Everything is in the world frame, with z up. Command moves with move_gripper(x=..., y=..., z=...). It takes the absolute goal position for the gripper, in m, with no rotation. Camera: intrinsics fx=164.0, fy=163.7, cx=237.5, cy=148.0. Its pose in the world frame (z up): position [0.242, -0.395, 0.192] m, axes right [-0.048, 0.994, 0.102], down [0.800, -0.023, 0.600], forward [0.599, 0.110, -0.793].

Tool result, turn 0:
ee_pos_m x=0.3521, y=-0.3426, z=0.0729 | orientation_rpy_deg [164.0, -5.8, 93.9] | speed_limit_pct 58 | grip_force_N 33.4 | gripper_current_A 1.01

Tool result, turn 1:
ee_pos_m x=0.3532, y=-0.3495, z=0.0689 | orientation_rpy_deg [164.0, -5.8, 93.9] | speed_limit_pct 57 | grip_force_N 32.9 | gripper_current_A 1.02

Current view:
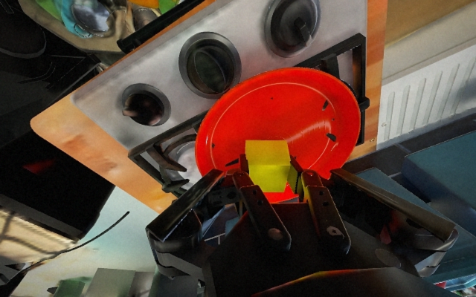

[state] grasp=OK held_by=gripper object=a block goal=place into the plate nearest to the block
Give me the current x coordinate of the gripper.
0.3532
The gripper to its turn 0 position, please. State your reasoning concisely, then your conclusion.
Now at x=0.3532, y=-0.3495, z=0.0689
Move by x=-0.0011, y=0.0069, z=0.0040
x: 0.3532 - 0.0011 = 0.3521
y: -0.3495 + 0.0069 = -0.3426
z: 0.0689 + 0.0040 = 0.0729
So: move_gripper(x=0.3521, y=-0.3426, z=0.0729)
